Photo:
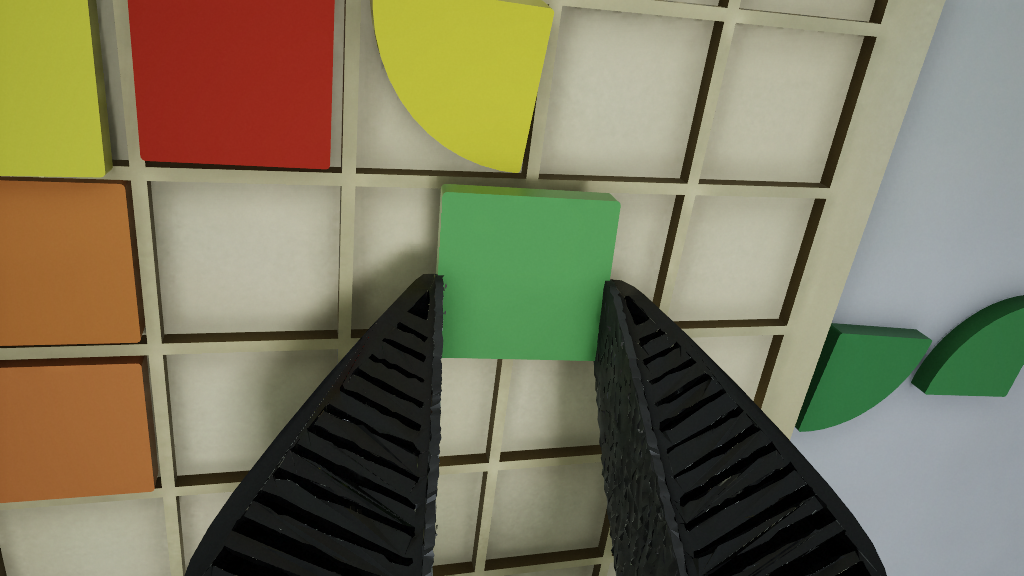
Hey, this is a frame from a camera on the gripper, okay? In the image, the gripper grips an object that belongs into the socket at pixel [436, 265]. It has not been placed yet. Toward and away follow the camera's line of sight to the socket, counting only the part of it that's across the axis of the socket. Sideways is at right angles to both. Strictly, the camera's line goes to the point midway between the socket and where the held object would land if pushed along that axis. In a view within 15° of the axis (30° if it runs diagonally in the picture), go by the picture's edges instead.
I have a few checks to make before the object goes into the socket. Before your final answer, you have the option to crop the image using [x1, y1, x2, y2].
[190, 0, 690, 500]
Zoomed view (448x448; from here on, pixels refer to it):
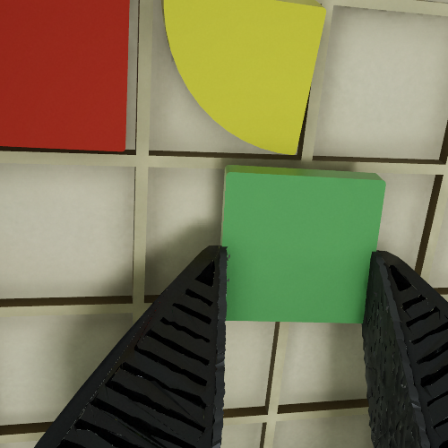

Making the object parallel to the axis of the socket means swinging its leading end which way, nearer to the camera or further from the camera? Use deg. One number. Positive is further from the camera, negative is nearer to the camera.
-8

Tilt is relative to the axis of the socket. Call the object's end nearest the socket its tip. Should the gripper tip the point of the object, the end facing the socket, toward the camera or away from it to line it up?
Toward the camera

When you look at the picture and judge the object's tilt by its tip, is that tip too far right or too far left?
The tip is too far right.

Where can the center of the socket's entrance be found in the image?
(220, 237)

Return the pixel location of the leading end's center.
(296, 242)

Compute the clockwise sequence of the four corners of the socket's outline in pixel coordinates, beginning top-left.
(147, 165), (300, 170), (283, 300), (143, 303)

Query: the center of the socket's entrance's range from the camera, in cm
13.0 cm

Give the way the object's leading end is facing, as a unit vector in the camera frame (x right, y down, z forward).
[-0.13, -0.37, 0.92]

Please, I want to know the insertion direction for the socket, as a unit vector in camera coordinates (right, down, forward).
[-0.25, -0.44, 0.86]

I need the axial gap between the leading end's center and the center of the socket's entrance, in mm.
13
